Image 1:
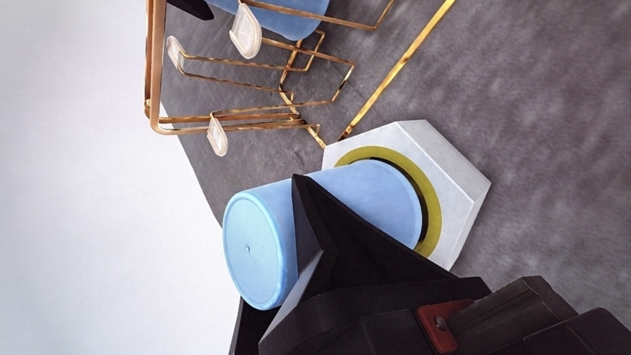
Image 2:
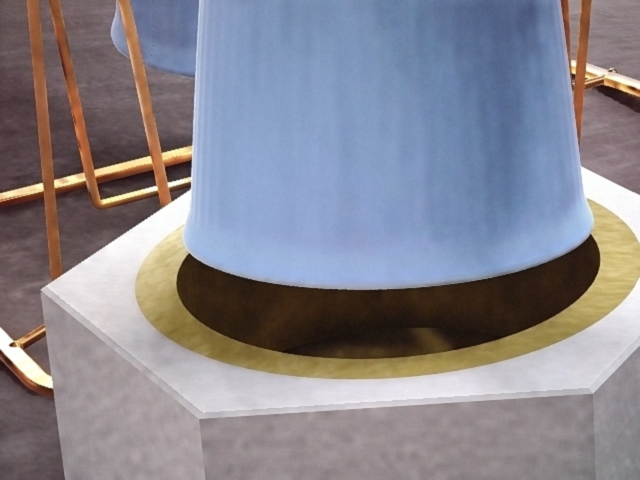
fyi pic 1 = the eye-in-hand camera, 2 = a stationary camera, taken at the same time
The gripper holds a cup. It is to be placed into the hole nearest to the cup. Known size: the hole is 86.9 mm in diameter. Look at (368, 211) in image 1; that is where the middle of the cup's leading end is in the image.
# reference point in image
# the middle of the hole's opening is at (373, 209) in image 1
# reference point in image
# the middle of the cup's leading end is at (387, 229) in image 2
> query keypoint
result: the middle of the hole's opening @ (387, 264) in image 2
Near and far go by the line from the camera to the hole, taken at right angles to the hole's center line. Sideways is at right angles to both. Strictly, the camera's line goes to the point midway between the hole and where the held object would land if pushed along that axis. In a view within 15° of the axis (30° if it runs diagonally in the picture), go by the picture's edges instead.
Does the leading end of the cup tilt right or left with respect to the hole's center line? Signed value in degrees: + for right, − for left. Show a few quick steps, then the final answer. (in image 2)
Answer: Leading end at (387, 229)
30 mm back along its center line: (382, 85)
If it were straight, that would be at (378, 91)
The difference has a component of 4.2 px right
At about 5.01 px/mm, that's 4.2 / 5.01 = 0.8 mm
Its rear end leans asin(0.8 / 30) = 2° that way, so its leading end points left
Final answer: -2
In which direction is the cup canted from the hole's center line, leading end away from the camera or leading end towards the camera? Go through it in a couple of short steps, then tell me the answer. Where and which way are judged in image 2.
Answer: If it were straight, the cup would be seen about 67° from end-on
It's seen about 74° from end-on
Its rear end leans 74 - 67 = 7° away from the camera, so its leading end points towards the camera
Final answer: towards
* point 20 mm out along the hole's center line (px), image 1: (359, 216)
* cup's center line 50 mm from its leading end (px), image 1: (326, 224)
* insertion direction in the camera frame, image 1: [0.70, -0.20, 0.69]
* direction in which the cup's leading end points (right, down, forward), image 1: [0.71, -0.07, 0.71]
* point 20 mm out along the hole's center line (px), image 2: (381, 174)
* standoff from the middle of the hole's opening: 7.8 mm
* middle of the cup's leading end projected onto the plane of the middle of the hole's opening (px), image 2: (390, 264)
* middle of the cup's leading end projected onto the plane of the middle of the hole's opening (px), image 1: (373, 209)
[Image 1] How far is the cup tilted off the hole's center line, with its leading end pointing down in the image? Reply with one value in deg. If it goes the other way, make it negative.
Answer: 6
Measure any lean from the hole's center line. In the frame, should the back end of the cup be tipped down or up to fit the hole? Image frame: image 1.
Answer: down
